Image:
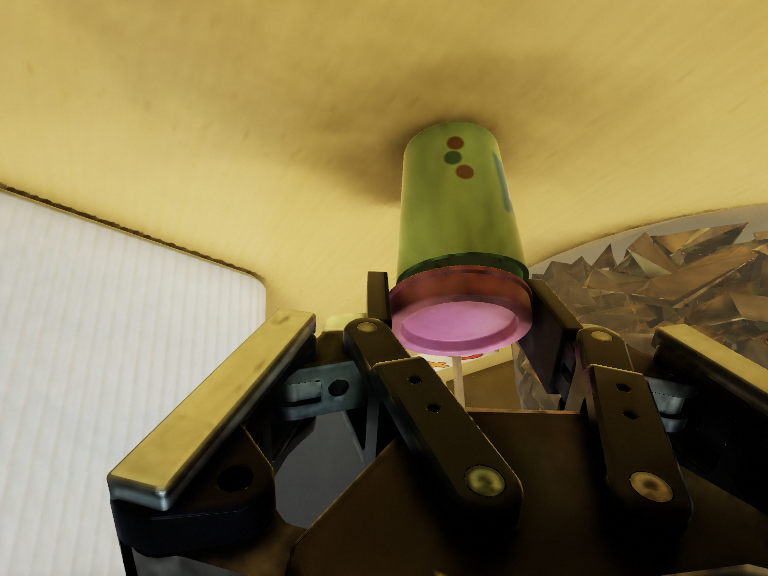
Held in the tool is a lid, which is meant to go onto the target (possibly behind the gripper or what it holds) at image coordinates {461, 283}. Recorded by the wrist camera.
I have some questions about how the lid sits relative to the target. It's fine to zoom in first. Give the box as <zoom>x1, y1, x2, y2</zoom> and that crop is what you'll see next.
<zoom>330, 140, 580, 390</zoom>
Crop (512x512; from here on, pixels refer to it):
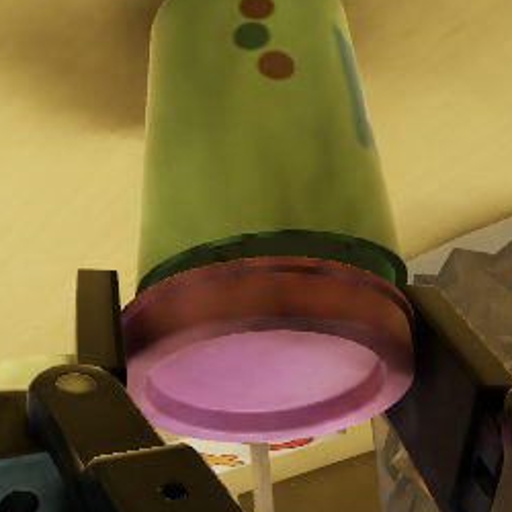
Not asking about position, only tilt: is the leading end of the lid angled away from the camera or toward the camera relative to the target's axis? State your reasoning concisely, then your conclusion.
If it were straight, the lid would be seen about 68° from end-on
It's seen about 62° from end-on
Its rear end leans 68 - 62 = 6° toward the camera, so its leading end points away from the camera
Final answer: away
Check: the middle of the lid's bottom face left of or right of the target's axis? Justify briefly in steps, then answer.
Leading end at (259, 336), target at (269, 294)
Gap along the axis ≈ 7.6 mm
Pushed straight on, it lands at (255, 294)
Its miss has a component of 13.6 px left
Scale that way ≈ 6.07 px/mm
Offset = 13.6 / 6.07 = 2.2 mm
Final answer: left
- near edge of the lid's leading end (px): (251, 257)
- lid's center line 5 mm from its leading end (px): (261, 364)
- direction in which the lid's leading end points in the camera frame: [0.00, -0.87, 0.50]
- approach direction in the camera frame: [-0.01, -0.91, 0.41]
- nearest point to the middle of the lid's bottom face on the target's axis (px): (273, 336)
